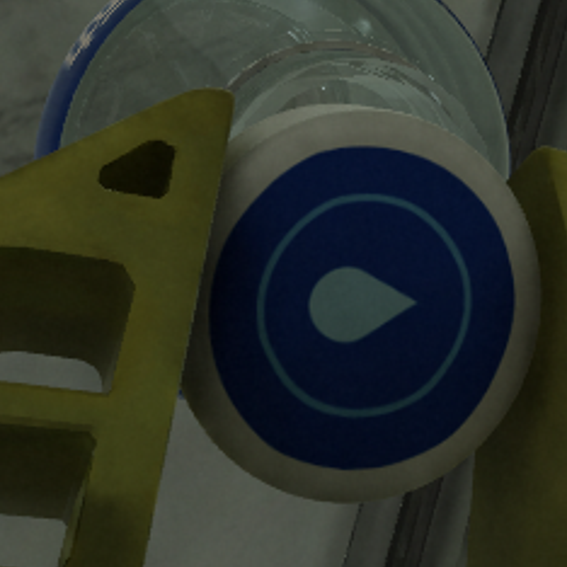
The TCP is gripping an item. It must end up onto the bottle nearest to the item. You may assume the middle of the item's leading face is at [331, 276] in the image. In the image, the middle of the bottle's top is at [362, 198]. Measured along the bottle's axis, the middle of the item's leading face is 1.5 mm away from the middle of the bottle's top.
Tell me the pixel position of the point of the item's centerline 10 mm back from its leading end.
[353, 293]

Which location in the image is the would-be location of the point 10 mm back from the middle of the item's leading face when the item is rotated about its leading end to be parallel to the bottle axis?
[354, 293]

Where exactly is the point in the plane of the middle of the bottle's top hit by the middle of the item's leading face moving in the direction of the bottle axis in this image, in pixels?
[328, 273]

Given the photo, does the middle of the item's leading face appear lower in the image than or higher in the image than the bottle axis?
Lower

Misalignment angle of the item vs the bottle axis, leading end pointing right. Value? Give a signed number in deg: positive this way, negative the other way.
1

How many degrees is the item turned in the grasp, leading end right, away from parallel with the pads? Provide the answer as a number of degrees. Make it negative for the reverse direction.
-1

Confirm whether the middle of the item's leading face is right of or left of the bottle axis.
Left

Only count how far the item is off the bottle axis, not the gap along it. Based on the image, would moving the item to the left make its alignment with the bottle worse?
Yes
